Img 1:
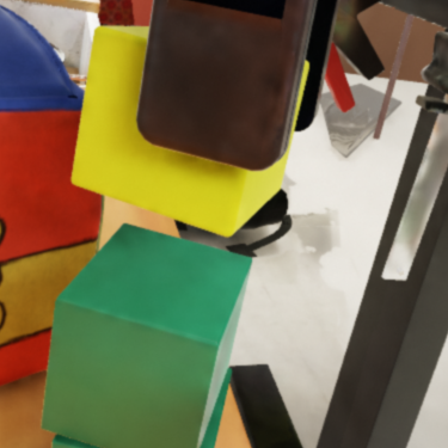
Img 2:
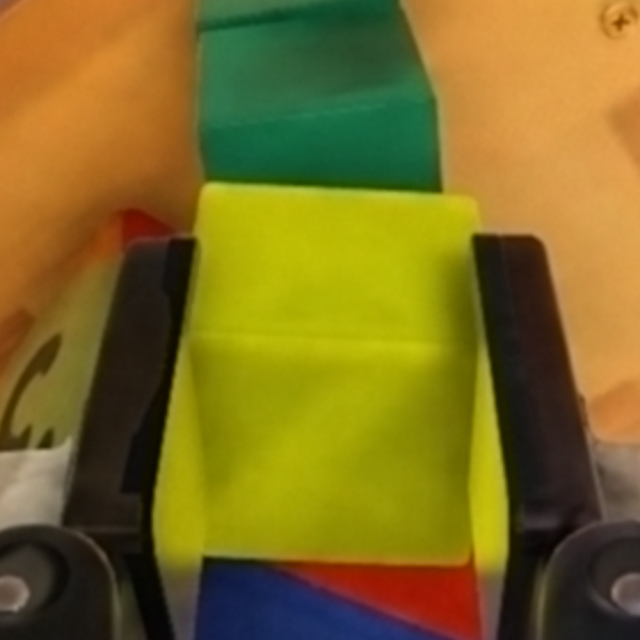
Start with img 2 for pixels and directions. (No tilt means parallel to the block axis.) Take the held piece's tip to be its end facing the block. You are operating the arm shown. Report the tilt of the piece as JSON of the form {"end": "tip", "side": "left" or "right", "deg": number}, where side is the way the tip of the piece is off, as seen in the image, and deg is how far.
{"end": "tip", "side": "right", "deg": 5}

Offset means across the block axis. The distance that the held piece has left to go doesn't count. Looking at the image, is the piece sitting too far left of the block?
Yes

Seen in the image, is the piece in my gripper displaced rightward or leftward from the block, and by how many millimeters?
Leftward, 0.8 mm

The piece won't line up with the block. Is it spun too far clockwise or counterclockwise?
It's spun 8° too far clockwise.
